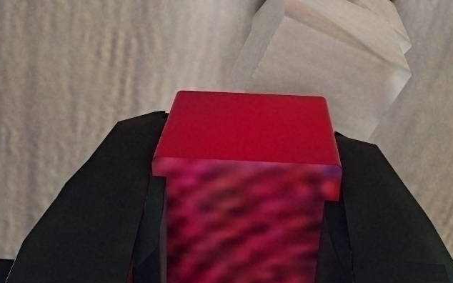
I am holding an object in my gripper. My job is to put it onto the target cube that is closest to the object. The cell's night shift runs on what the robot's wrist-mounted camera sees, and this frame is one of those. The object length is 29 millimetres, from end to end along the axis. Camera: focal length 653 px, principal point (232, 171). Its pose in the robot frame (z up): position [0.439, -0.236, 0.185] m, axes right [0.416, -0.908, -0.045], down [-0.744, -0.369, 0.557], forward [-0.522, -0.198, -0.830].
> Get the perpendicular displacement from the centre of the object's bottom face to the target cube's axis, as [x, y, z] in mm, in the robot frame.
[10.3, -10.5, 0.0]
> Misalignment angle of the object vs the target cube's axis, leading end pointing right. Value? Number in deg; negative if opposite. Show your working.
Leading end at (248, 161)
20 mm back along its center line: (245, 213)
If it were straight, that would be at (245, 224)
The difference has a component of 0.8 px right
At about 5.81 px/mm, that's 0.8 / 5.81 = 0.1 mm
Its back end leans asin(0.1 / 20) = 0° that way
=> 0
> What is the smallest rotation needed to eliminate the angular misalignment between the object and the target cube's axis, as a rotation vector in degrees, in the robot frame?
[3, -6, 0]
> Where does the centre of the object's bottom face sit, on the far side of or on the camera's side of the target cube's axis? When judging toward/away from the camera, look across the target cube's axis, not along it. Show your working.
Leading end at (248, 161), target cube at (315, 103)
Gap along the axis ≈ 15.6 mm
Pushed straight on, it lands at (250, 122)
Its miss has a component of 15.8 px away from the camera
Scale that way ≈ 4.08 px/mm
Offset = 15.8 / 4.08 = 3.9 mm
=> far side
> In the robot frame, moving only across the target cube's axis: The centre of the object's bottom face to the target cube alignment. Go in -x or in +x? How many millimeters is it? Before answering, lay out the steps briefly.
Move right ≈ 14.2 mm, along [0.48, -0.87, 0.00]
Move away from the camera ≈ -3.9 mm, along [-0.87, -0.48, 0.00]
x: 14.2 × 0.48 + -3.9 × -0.87 = 10.2 mm
=> 10.2 mm +x
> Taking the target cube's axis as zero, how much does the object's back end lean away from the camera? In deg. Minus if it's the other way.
-6
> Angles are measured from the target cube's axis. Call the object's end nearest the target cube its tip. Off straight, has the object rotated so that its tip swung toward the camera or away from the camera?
Away from the camera
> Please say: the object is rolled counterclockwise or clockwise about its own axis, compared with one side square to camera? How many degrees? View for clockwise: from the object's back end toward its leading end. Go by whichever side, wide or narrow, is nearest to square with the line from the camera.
1° counterclockwise
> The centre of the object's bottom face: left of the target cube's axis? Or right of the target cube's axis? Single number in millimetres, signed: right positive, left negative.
-14.2
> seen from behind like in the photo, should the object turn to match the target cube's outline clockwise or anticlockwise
clockwise
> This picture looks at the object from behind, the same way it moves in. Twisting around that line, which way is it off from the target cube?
Counterclockwise.
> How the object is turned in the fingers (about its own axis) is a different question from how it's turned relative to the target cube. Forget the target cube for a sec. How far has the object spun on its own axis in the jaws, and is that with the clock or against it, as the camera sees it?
2 degrees against the clock
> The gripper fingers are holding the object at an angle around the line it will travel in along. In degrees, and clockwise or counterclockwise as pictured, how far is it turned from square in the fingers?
2 degrees, counterclockwise
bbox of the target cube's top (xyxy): [223, 13, 414, 180]
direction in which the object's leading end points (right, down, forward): [0.05, -0.46, 0.89]
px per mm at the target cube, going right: 4.7
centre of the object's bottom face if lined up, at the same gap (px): (320, 141)
